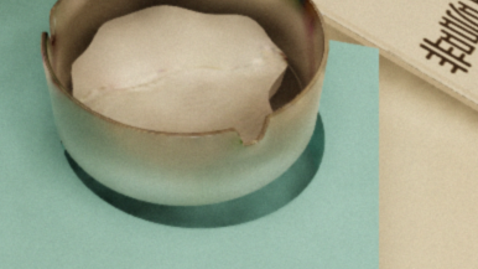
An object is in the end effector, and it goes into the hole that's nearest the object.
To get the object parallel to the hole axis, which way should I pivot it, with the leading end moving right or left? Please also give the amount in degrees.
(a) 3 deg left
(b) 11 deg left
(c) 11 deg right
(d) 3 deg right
a
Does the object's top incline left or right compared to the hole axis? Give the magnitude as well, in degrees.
3 deg left
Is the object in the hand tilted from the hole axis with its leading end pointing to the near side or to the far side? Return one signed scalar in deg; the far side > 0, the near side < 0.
3
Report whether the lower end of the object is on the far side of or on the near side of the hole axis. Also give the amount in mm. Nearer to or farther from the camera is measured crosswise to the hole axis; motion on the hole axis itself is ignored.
3 mm to the far side
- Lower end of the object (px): (187, 103)
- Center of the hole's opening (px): (194, 121)
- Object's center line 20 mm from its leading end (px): (186, 56)
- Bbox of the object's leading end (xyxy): [57, 22, 314, 208]
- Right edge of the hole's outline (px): (324, 132)
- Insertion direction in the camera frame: [-0.10, 0.73, 0.68]
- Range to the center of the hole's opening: 22.4 cm
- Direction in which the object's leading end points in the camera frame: [-0.04, 0.70, 0.72]
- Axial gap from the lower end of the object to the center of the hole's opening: 5 mm
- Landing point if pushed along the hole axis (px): (186, 115)
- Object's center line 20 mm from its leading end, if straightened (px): (191, 54)
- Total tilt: 5 deg
